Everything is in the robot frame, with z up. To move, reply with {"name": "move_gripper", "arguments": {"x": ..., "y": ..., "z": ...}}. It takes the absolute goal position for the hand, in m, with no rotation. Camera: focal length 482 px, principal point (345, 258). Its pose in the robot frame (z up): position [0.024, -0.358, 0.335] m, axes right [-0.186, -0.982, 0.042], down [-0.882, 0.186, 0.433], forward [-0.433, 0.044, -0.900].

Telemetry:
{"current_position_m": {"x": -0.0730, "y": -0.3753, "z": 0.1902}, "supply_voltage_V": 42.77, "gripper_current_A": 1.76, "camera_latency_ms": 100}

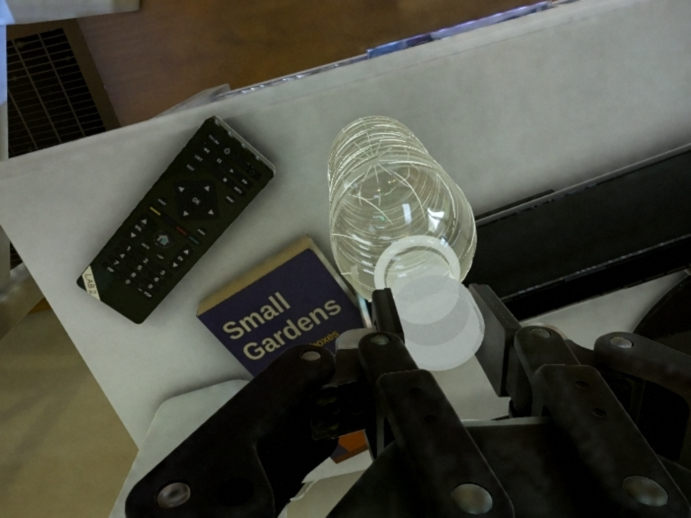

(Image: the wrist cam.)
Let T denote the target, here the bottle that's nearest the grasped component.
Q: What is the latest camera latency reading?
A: 100 ms
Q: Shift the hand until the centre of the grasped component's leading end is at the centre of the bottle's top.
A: {"name": "move_gripper", "arguments": {"x": -0.0681, "y": -0.3742, "z": 0.1856}}
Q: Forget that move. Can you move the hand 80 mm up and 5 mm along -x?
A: {"name": "move_gripper", "arguments": {"x": -0.0780, "y": -0.3753, "z": 0.2702}}
